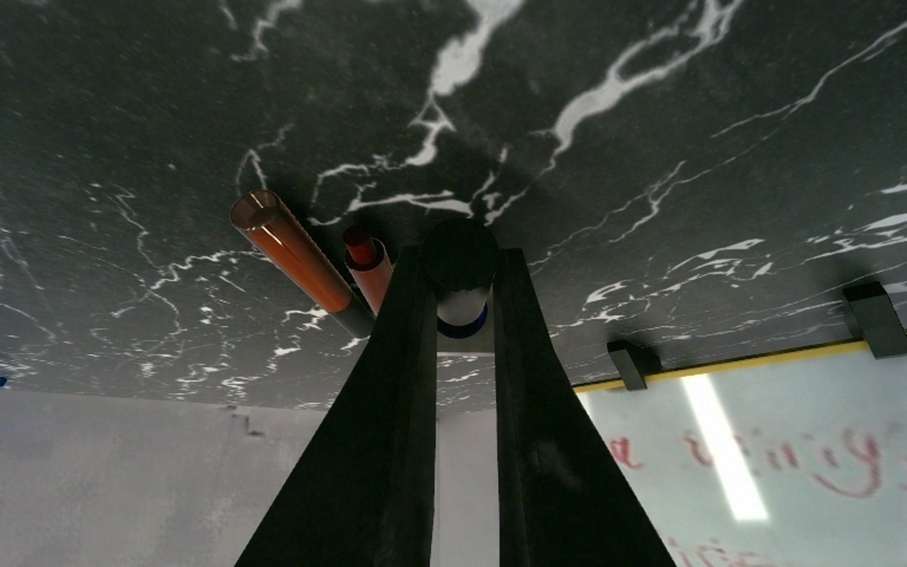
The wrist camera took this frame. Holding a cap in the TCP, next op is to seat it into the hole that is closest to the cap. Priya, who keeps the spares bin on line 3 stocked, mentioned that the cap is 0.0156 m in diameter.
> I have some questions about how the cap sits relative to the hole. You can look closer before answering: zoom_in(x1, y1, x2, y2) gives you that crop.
zoom_in(370, 230, 520, 380)
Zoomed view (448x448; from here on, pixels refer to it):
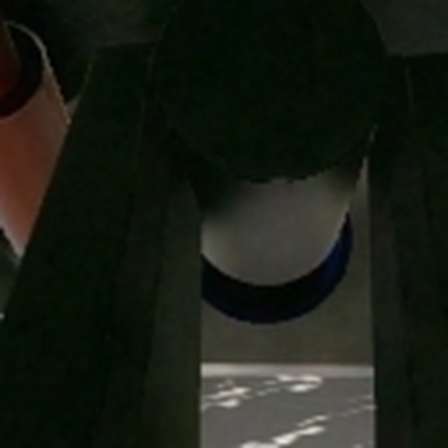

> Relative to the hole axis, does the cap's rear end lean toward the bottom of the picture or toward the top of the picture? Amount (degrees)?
3 degrees up

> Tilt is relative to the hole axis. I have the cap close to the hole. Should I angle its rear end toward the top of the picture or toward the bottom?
Bottom
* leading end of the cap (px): (265, 210)
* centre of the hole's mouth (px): (264, 235)
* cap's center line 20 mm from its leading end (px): (267, 153)
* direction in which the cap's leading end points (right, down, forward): [0.01, 0.29, 0.96]
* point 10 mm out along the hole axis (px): (265, 220)

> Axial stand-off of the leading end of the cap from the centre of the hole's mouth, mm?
Hard to tell when looking along the axis: roughly 8 to 21 mm. A side view would help.
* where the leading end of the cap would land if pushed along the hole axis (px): (263, 236)
